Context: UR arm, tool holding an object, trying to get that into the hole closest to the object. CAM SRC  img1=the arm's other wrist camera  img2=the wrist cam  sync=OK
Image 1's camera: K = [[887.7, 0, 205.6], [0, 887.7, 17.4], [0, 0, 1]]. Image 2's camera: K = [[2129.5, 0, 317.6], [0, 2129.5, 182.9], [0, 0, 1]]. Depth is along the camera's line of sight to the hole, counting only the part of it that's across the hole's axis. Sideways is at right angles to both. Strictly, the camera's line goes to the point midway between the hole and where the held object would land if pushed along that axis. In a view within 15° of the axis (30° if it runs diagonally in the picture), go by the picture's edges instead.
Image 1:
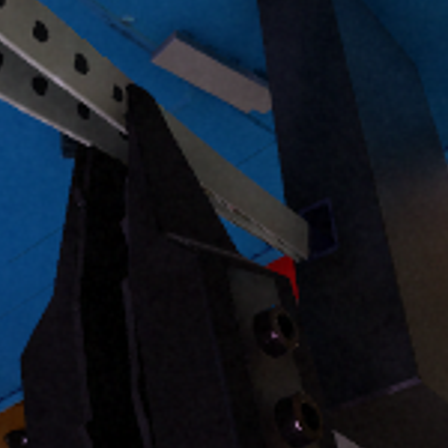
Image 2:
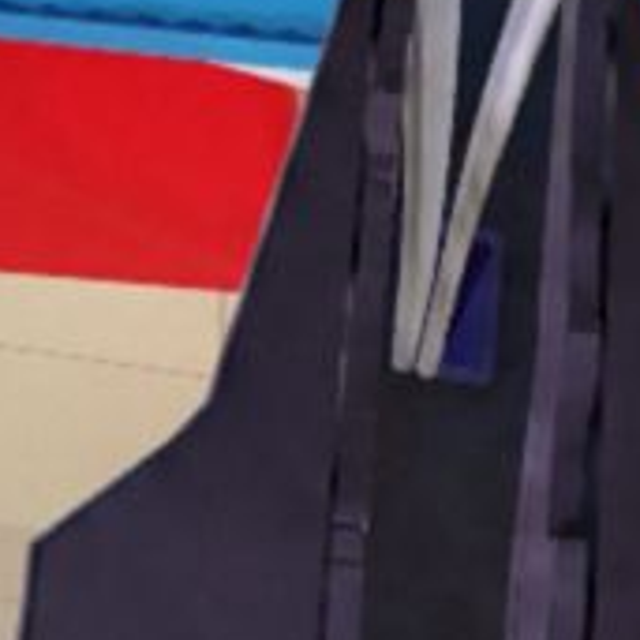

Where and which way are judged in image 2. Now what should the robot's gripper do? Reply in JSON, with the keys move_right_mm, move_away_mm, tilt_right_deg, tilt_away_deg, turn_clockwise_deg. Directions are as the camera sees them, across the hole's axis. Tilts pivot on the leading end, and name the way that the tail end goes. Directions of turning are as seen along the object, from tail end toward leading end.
{"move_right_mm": 0.7, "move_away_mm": 4.0, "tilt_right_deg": 6, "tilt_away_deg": 0, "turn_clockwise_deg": -7}

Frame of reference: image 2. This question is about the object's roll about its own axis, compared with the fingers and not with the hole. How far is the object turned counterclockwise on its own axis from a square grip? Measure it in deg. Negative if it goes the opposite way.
-7.9

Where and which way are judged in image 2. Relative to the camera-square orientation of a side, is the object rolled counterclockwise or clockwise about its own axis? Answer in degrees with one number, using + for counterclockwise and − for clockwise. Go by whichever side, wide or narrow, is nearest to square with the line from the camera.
-2.6
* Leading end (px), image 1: [302, 241]
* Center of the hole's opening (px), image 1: [318, 229]
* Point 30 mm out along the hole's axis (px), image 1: [223, 148]
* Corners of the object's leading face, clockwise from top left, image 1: [295, 225], [308, 220], [309, 257], [295, 263]
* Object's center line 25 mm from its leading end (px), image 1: [208, 177]
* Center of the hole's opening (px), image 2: [447, 299]
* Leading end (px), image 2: [424, 323]
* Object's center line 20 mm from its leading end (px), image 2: [452, 170]
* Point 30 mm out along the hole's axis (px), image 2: [553, 80]
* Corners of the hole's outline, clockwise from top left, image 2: [412, 230], [494, 244], [483, 370], [399, 356]
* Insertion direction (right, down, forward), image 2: [-0.14, 0.45, 0.88]
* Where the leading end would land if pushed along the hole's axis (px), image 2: [415, 343]
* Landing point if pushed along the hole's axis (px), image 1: [312, 249]

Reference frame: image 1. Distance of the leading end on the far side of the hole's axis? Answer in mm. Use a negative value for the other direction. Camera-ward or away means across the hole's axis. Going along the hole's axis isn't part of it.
-1.9

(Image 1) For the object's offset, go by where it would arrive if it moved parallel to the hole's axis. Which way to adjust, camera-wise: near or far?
Far.
